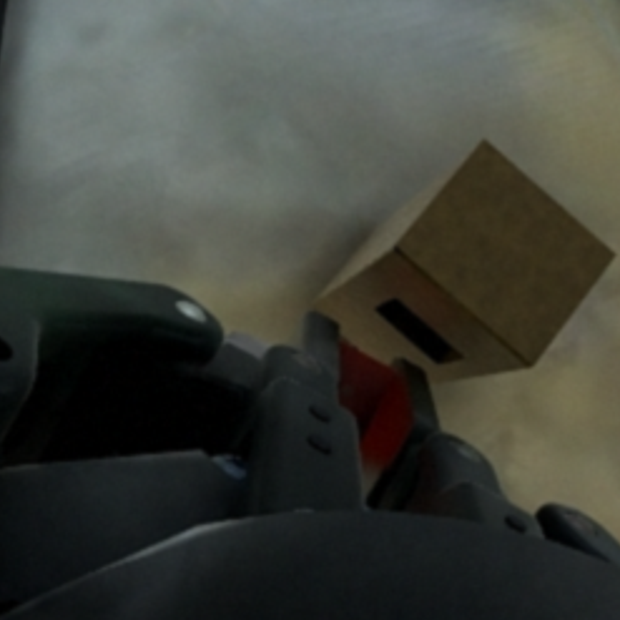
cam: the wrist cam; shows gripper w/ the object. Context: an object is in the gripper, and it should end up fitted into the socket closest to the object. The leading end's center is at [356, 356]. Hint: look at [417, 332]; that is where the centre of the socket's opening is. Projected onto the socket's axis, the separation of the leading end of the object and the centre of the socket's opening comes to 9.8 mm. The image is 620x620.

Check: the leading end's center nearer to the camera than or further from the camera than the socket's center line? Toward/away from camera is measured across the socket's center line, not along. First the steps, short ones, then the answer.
Leading end at [356, 356], socket at [417, 332]
Gap along the axis ≈ 9.8 mm
Pushed straight in, it lands at [387, 319]
Its miss has a component of 8.7 px further from the camera
Scale that way ≈ 1.33 px/mm
Offset = 8.7 / 1.33 = 6.5 mm
=> further

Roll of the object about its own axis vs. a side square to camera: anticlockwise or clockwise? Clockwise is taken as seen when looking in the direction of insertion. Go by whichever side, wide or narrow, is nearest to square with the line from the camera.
clockwise

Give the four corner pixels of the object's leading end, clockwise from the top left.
[312, 342], [328, 331], [403, 372], [381, 380]

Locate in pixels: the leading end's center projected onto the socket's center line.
[385, 371]
